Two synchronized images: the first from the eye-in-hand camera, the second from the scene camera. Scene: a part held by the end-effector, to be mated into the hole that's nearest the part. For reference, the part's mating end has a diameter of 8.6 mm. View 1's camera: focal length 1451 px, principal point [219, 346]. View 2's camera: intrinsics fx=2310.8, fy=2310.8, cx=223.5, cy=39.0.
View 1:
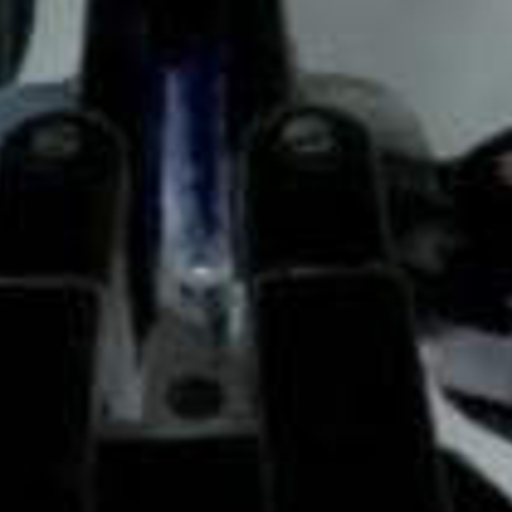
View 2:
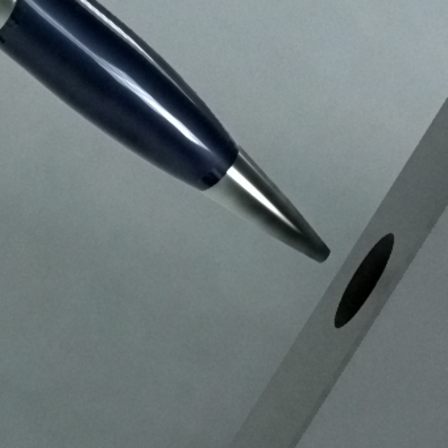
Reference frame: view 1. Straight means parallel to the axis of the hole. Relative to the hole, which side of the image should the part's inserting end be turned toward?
Left
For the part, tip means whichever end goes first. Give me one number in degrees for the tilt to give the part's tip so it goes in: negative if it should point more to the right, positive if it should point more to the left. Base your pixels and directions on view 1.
+2.4°
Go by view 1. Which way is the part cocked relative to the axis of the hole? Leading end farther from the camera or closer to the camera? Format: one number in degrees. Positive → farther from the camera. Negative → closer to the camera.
16.3
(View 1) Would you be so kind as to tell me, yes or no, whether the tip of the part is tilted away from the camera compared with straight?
Yes
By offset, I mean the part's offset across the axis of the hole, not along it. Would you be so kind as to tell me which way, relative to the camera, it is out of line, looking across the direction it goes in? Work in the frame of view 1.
Away from the camera
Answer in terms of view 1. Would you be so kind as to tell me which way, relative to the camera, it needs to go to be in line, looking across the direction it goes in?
Toward the camera
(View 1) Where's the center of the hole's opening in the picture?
[195, 398]
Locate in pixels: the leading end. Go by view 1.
[216, 366]
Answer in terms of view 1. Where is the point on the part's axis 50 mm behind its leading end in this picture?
[207, 249]
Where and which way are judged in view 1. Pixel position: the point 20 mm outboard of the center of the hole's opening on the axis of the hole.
[196, 331]
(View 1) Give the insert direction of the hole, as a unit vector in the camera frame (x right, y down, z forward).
[-0.02, 0.63, 0.78]
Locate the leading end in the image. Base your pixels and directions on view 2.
[324, 256]
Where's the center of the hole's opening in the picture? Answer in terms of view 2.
[364, 280]
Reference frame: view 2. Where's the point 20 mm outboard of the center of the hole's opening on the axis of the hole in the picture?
[199, 181]
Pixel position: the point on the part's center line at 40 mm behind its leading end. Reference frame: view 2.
[46, 23]
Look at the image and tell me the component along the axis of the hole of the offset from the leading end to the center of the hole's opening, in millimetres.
3.6 mm
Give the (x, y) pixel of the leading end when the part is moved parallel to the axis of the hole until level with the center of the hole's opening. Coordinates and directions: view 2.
[353, 273]
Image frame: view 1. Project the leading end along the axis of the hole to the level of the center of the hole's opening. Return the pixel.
[215, 377]
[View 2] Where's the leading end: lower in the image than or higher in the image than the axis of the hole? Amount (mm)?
0.0 mm
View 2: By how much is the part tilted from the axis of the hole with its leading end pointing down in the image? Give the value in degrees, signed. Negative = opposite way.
7.8
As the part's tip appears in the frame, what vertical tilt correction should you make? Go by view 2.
Tip tilted up
